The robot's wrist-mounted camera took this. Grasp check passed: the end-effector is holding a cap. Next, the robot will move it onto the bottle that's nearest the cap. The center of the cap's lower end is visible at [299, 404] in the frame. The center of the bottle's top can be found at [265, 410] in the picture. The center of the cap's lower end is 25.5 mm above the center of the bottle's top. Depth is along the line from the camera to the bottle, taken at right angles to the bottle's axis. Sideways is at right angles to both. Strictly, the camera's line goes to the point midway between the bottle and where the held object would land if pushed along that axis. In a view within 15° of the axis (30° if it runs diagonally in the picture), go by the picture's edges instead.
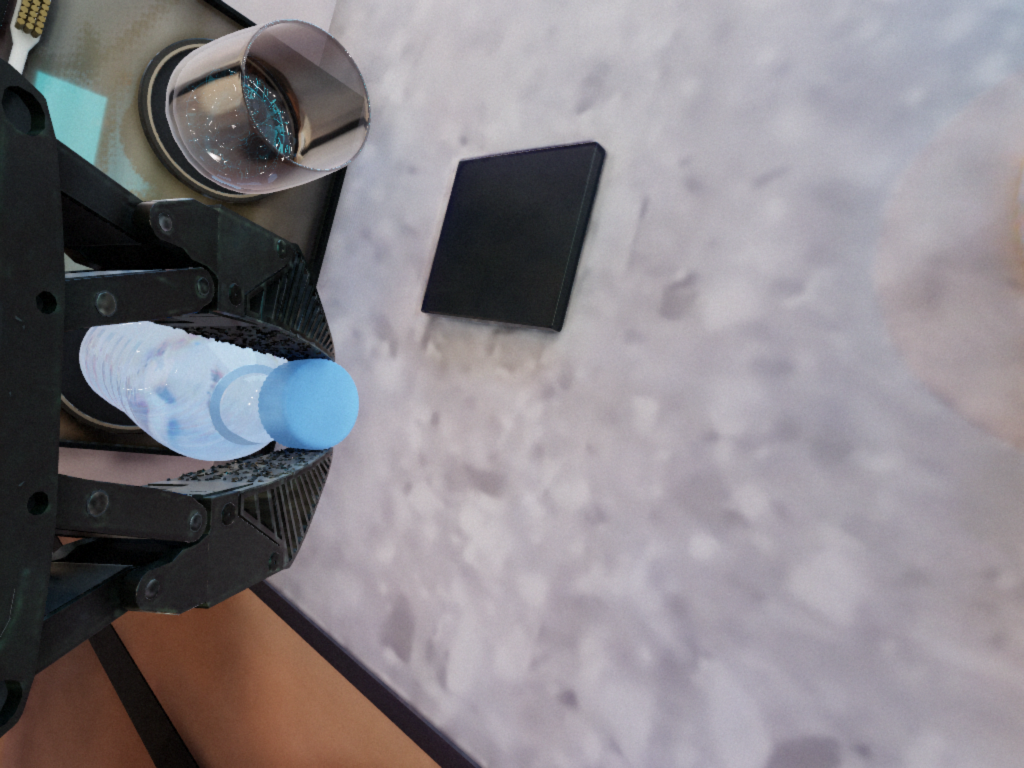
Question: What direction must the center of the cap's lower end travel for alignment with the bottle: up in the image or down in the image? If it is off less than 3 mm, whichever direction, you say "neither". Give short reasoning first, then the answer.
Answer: Leading end at [299, 404], bottle at [265, 410]
Gap along the axis ≈ 25.5 mm
Pushed straight on, it lands at [266, 391]
Its miss has a component of 17.4 px up in the image
Scale that way ≈ 2.72 px/mm
Offset = 17.4 / 2.72 = 6.4 mm
=> down
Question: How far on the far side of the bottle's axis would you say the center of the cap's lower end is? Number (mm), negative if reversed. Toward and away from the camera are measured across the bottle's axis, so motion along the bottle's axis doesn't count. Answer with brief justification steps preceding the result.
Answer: Leading end at [299, 404], bottle at [265, 410]
Gap along the axis ≈ 25.5 mm
Pushed straight on, it lands at [266, 391]
Its miss has a component of 7.7 px toward the camera
Scale that way ≈ 2.55 px/mm
Offset = 7.7 / 2.55 = 3.0 mm
=> -3.0
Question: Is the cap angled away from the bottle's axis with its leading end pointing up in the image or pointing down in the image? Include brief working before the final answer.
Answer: Leading end at [299, 404]
10 mm back along its center line: [317, 404]
If it were straight, that would be at [313, 409]
The difference has a component of 6.4 px up in the image
At about 3.04 px/mm, that's 6.4 / 3.04 = 2.1 mm
Its back end leans asin(2.1 / 10) = 12° that way, so its leading end points down in the image
=> down
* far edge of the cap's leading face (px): [333, 418]
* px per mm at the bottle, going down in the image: 2.7
